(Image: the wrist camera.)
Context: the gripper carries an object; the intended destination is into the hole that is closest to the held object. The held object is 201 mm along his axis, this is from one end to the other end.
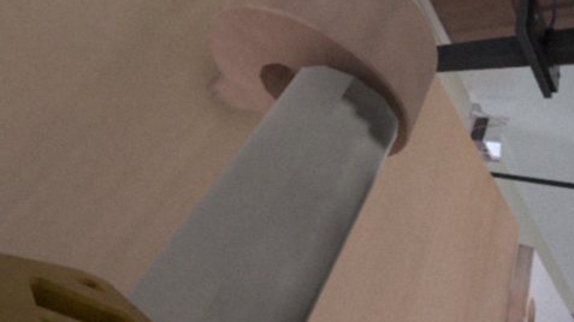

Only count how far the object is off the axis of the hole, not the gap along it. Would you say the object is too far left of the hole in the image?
No
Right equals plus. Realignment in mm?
-11.0 mm
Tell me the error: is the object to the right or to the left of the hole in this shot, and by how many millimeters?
To the right, 11.0 millimeters
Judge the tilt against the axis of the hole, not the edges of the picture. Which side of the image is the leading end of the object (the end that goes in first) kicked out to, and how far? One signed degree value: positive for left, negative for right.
-3°
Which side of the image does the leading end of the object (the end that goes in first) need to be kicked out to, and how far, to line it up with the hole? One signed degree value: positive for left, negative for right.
3°
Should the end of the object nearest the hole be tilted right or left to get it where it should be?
left
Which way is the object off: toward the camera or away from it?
Toward the camera, 17.1 mm.
